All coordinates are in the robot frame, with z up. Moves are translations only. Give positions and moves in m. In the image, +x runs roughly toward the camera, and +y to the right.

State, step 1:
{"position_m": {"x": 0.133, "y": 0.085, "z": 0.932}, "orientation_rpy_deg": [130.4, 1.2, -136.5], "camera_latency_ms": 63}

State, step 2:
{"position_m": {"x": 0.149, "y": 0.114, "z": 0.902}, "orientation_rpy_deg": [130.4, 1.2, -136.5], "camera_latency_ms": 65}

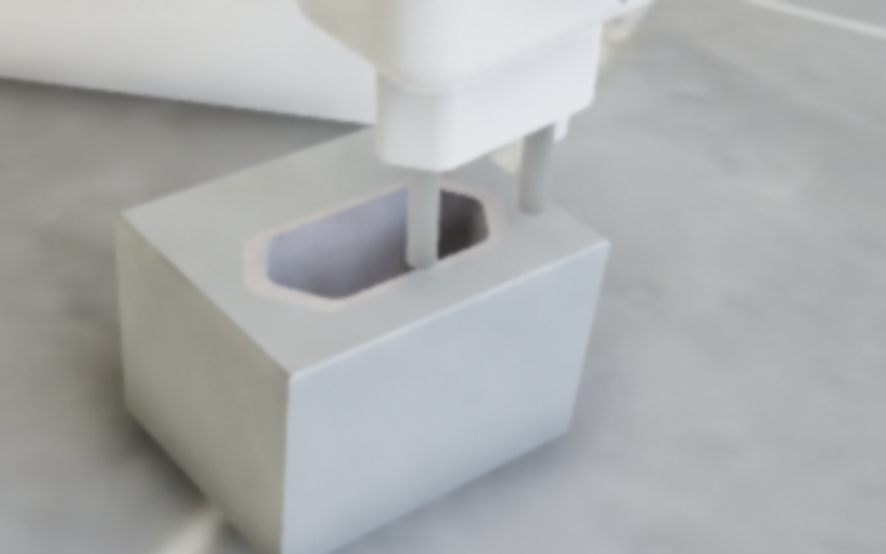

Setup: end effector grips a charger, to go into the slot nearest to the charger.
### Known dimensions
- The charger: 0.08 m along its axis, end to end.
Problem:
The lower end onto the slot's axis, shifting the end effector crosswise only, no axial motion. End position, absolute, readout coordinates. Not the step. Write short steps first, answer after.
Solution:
Now at {"x": 0.149, "y": 0.114, "z": 0.902}
Move by {"x": 0.001, "y": -0.013, "z": 0.000}
x: 0.149 + 0.001 = 0.150
y: 0.114 - 0.013 = 0.101
z: 0.902 + 0.000 = 0.902
So: {"x": 0.150, "y": 0.101, "z": 0.902}

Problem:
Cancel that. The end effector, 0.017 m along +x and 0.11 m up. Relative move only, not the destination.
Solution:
{"x": 0.017, "y": 0.000, "z": 0.110}
